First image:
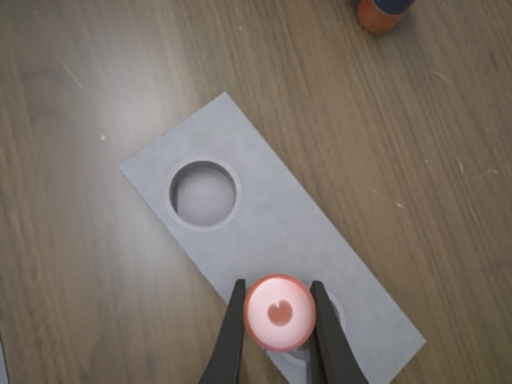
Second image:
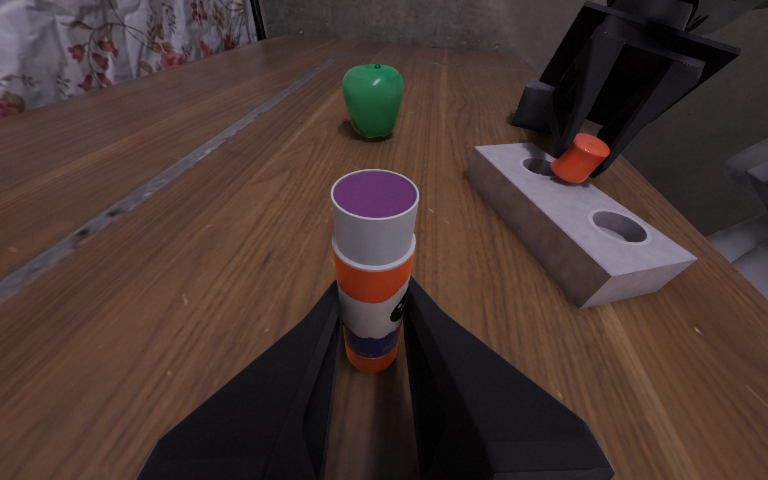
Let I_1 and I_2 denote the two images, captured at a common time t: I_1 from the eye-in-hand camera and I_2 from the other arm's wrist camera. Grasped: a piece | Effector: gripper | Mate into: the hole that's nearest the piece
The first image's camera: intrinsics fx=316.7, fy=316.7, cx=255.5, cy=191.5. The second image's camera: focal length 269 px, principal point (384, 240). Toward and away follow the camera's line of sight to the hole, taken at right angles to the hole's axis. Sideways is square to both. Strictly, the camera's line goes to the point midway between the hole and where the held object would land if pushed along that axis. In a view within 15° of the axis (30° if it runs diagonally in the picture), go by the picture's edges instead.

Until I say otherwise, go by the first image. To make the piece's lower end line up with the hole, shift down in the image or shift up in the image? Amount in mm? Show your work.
Leading end at (275, 306), hole at (309, 325)
Gap along the axis ≈ 5.4 mm
Pushed straight in, it lands at (272, 304)
Its miss has a component of 22.5 px up in the image
Scale that way ≈ 2.32 px/mm
Offset = 22.5 / 2.32 = 9.7 mm
Answer: 9.7 mm down

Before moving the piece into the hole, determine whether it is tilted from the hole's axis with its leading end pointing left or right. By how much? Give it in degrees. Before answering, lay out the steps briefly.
Leading end at (275, 306)
20 mm back along its center line: (278, 310)
If it were straight, that would be at (287, 317)
The difference has a component of 8.9 px left
At about 2.61 px/mm, that's 8.9 / 2.61 = 3.4 mm
Its back end leans asin(3.4 / 20) = 10° that way, so its leading end points right
Answer: 10° right

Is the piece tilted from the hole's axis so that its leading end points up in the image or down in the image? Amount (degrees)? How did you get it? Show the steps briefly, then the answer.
Leading end at (275, 306)
20 mm back along its center line: (278, 310)
If it were straight, that would be at (287, 317)
The difference has a component of 6.8 px up in the image
At about 2.81 px/mm, that's 6.8 / 2.81 = 2.4 mm
Its back end leans asin(2.4 / 20) = 7° that way, so its leading end points down in the image
Answer: 7° down

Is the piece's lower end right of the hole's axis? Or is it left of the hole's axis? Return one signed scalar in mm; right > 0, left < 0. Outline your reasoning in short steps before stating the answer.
Leading end at (275, 306), hole at (309, 325)
Gap along the axis ≈ 5.4 mm
Pushed straight in, it lands at (272, 304)
Its miss has a component of 36.4 px left
Scale that way ≈ 2.14 px/mm
Offset = 36.4 / 2.14 = 17.0 mm
Answer: -17.0
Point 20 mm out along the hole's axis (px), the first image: (326, 338)
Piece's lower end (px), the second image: (567, 171)
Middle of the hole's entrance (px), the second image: (541, 166)
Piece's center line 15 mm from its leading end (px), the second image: (581, 155)
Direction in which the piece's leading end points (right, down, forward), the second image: [-0.15, 0.57, 0.81]
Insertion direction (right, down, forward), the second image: [-0.05, 0.72, 0.69]
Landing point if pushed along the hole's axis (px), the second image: (563, 177)
